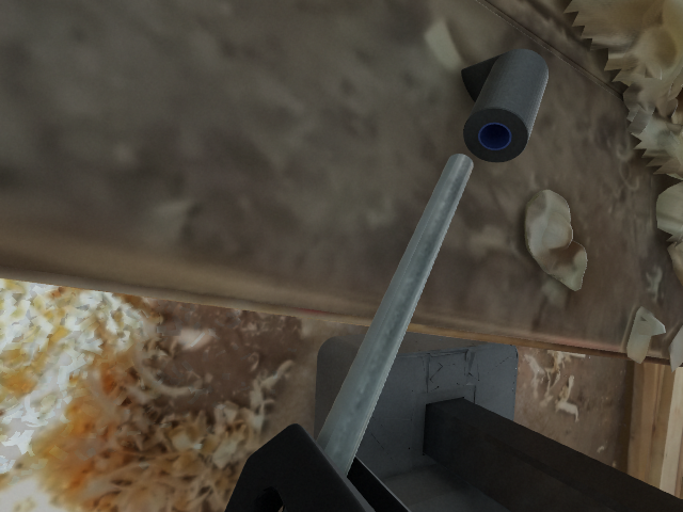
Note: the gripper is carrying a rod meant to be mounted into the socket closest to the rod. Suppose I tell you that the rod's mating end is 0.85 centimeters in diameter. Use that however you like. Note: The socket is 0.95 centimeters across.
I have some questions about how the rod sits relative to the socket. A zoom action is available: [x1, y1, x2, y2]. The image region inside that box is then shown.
[410, 110, 550, 250]
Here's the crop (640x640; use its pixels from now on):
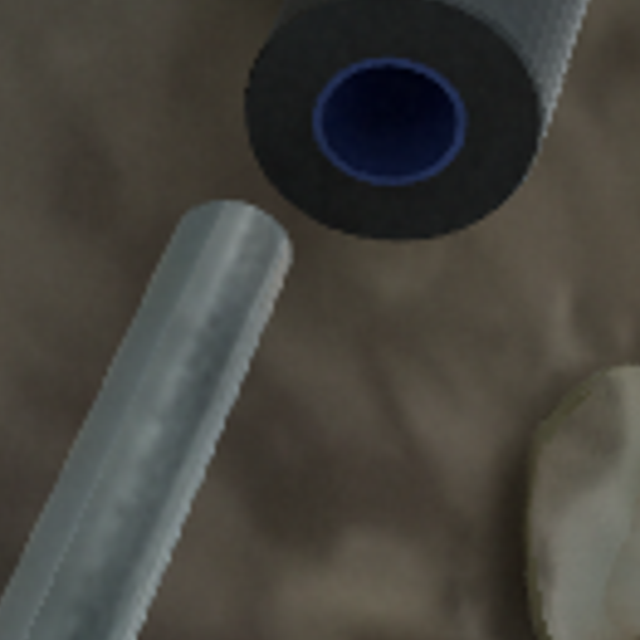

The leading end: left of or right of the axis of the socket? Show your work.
Leading end at (234, 241), socket at (388, 123)
Gap along the axis ≈ 12.5 mm
Pushed straight in, it lands at (278, 142)
Its miss has a component of 93.3 px left
Scale that way ≈ 13.78 px/mm
Offset = 93.3 / 13.78 = 6.8 mm
So: left

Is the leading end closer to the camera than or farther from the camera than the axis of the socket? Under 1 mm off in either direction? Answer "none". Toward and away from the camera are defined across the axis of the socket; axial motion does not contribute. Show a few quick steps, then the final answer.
Leading end at (234, 241), socket at (388, 123)
Gap along the axis ≈ 12.5 mm
Pushed straight in, it lands at (278, 142)
Its miss has a component of 54.6 px farther from the camera
Scale that way ≈ 11.69 px/mm
Offset = 54.6 / 11.69 = 4.7 mm
So: farther
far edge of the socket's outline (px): (365, 174)
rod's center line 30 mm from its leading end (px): (109, 526)
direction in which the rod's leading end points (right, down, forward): [0.41, -0.72, 0.56]
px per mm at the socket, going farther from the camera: 12.1
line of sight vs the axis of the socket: 35°
